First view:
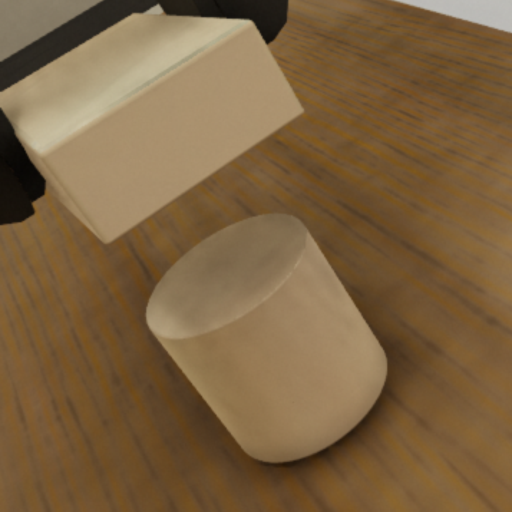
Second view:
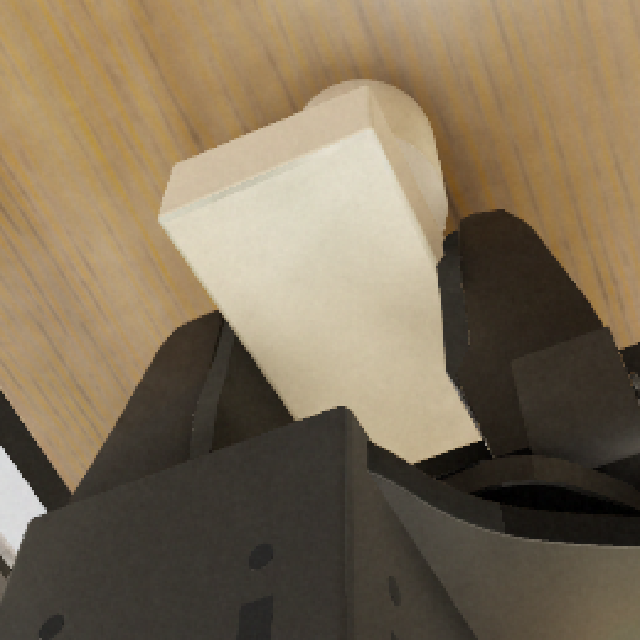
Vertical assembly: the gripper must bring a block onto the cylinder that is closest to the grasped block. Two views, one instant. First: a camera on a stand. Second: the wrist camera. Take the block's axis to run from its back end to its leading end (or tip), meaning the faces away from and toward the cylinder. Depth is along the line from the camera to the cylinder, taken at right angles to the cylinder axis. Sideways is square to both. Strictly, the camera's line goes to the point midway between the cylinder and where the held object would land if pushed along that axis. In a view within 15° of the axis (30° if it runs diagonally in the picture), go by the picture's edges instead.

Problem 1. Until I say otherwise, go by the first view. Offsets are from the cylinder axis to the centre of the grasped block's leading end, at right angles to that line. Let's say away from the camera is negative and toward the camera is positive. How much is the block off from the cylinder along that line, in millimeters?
-1.3 mm
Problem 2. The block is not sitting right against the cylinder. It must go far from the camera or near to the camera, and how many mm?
Near to the camera, by 1.3 mm.
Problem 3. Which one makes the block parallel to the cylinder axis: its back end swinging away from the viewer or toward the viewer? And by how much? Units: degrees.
Toward, 5.5°
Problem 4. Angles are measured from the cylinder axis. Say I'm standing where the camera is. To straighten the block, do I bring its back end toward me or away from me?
Toward
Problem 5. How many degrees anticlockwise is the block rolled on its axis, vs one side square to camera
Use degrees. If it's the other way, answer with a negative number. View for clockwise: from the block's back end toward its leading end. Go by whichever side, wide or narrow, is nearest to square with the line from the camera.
7.8
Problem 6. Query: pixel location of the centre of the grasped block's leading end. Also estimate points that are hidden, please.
[150, 147]
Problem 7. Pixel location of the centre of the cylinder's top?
[225, 271]
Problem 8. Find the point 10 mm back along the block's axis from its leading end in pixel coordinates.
[113, 91]
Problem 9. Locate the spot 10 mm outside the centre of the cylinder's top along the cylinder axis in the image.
[192, 224]
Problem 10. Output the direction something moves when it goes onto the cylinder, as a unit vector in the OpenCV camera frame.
[0.40, 0.78, 0.47]
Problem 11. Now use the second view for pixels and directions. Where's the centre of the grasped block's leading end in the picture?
[360, 287]
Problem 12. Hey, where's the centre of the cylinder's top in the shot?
[365, 211]
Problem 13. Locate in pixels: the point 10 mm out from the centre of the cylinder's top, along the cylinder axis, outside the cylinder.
[365, 237]
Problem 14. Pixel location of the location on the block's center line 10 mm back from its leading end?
[361, 327]
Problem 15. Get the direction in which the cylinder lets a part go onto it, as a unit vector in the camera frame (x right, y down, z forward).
[-0.03, -0.44, 0.90]
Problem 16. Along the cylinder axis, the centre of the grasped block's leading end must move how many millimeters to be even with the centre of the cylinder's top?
23.8 mm
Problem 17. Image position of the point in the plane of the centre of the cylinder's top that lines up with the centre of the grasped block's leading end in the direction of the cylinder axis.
[360, 219]
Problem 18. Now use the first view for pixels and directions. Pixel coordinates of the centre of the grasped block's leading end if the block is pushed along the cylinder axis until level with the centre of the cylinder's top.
[229, 263]
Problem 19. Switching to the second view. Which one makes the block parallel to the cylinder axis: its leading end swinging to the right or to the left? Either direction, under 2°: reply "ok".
ok
